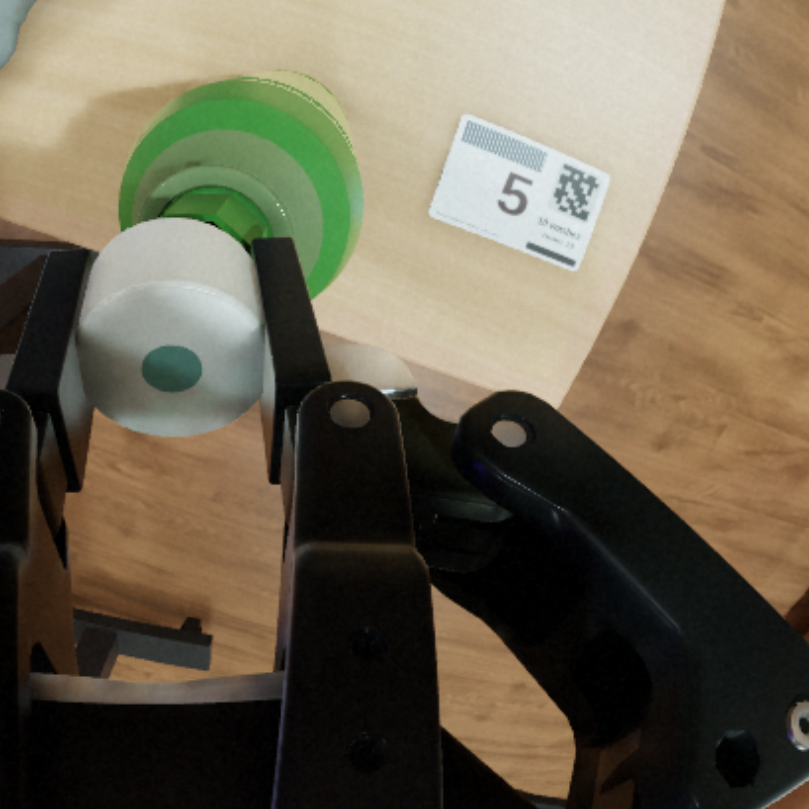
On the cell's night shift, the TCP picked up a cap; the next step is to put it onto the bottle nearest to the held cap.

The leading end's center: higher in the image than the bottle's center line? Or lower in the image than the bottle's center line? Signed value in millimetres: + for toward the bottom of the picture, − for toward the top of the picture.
+1.5
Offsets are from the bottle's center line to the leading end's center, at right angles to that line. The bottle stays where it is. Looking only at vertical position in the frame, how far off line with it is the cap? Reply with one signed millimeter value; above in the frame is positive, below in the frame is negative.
-1.5 mm
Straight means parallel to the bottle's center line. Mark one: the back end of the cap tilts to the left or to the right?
right
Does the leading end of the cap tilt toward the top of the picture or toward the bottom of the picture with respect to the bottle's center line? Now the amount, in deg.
Up, 11 degrees
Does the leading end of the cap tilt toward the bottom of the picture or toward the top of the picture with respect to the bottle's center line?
Up
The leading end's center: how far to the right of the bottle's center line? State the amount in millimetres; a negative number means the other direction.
-2.4
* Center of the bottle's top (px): (193, 276)
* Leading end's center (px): (174, 293)
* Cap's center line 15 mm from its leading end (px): (172, 346)
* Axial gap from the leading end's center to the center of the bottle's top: 5.0 mm
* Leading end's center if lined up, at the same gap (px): (187, 286)
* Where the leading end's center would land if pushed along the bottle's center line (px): (181, 283)
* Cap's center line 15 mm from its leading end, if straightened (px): (150, 328)
